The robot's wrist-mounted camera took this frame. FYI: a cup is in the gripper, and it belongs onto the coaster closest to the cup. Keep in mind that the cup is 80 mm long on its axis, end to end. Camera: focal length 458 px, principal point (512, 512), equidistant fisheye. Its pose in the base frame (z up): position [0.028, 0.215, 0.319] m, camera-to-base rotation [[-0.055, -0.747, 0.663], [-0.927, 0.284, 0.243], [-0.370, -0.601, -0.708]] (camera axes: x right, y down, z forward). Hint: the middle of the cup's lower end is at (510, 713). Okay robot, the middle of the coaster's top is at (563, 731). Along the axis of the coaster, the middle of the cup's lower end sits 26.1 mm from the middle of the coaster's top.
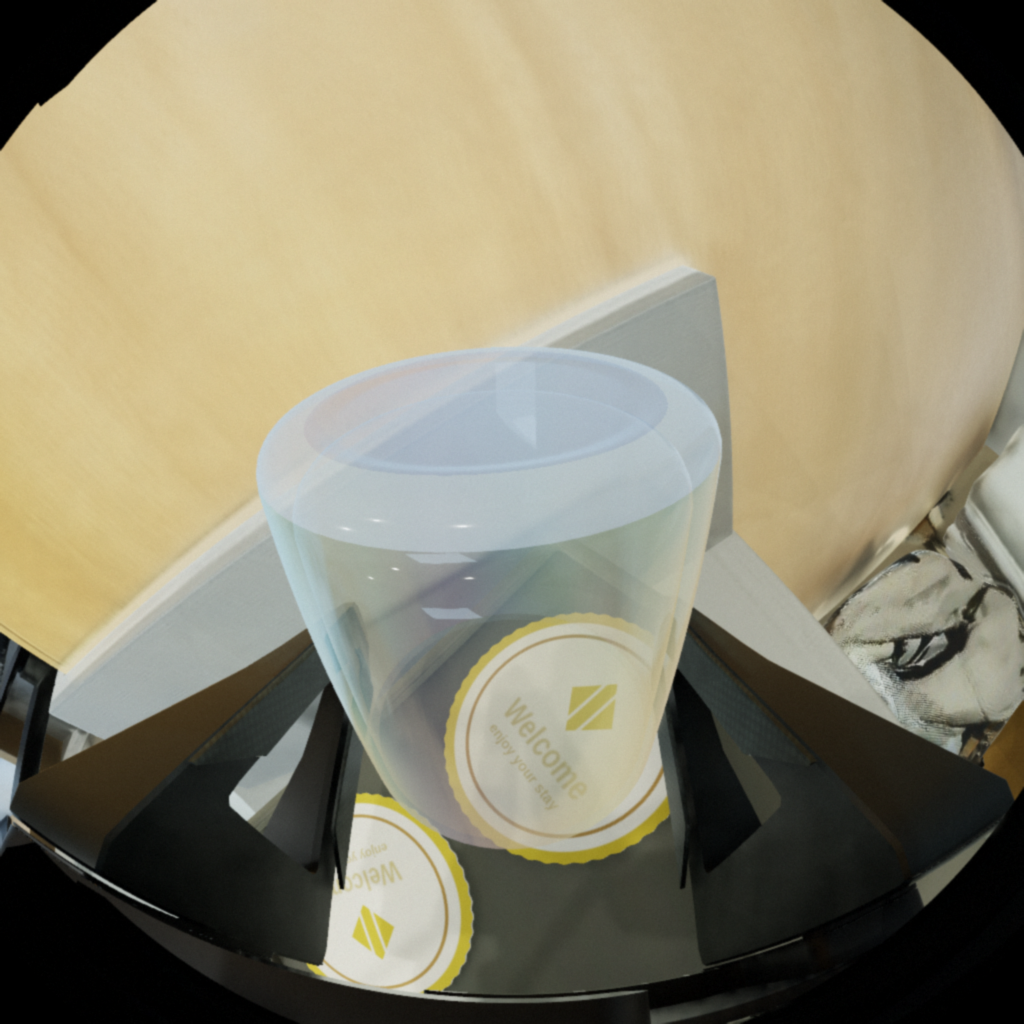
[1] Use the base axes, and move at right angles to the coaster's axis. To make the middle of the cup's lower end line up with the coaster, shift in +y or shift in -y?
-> -y
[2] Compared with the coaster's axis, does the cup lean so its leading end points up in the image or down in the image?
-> down
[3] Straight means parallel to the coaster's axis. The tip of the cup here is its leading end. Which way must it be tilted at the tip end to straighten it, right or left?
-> right
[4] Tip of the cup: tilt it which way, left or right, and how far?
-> 18.2° to the right
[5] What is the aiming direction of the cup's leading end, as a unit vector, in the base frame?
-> [-0.27, 0.33, -0.90]
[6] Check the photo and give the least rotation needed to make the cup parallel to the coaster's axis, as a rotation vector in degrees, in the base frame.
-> [-19, -16, 0]
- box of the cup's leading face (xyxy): [371, 614, 653, 849]
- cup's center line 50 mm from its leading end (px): (496, 558)
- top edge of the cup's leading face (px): (512, 614)
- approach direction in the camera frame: [0.37, 0.60, 0.71]
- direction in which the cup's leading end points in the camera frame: [0.04, 0.84, 0.54]
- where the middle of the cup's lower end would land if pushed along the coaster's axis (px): (543, 733)
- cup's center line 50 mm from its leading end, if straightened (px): (395, 635)
